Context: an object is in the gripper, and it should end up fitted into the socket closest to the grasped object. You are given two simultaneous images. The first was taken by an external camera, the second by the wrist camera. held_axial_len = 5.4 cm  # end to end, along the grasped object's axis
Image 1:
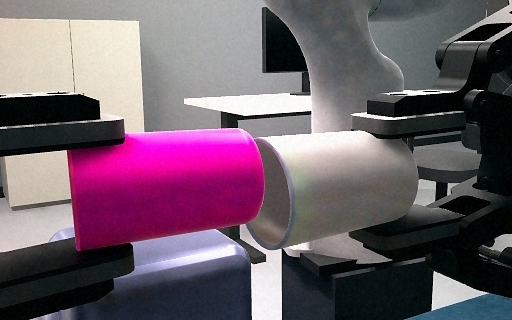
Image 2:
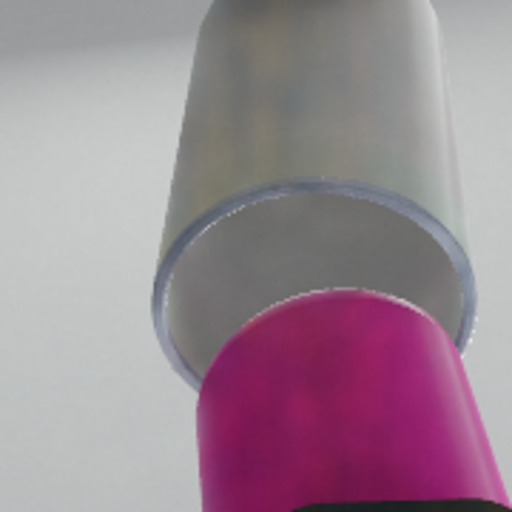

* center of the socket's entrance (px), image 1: (261, 194)
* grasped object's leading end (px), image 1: (251, 174)
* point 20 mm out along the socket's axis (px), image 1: (203, 203)
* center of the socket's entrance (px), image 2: (314, 313)
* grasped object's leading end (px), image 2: (325, 378)
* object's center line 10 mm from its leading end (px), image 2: (343, 441)
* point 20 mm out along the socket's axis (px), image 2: (318, 447)
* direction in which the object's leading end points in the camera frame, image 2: [-0.15, -0.51, 0.85]
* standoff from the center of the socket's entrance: 3.2 mm
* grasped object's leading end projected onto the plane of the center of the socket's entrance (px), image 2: (325, 358)
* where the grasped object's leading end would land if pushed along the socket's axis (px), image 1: (260, 173)
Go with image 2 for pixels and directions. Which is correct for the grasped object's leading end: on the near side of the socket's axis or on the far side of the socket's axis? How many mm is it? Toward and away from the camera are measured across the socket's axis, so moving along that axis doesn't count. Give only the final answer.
6.6 mm to the far side
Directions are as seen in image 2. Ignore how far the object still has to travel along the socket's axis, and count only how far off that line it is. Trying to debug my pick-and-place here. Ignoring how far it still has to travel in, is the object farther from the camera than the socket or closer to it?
Farther
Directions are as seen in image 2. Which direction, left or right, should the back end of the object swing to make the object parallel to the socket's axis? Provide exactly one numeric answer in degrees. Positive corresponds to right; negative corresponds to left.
-9
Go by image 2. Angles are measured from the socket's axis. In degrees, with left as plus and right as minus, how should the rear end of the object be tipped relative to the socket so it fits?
+9°
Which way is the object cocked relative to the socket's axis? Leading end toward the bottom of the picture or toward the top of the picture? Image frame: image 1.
down
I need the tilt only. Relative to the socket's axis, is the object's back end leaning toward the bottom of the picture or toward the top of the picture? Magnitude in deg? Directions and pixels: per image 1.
2 degrees up
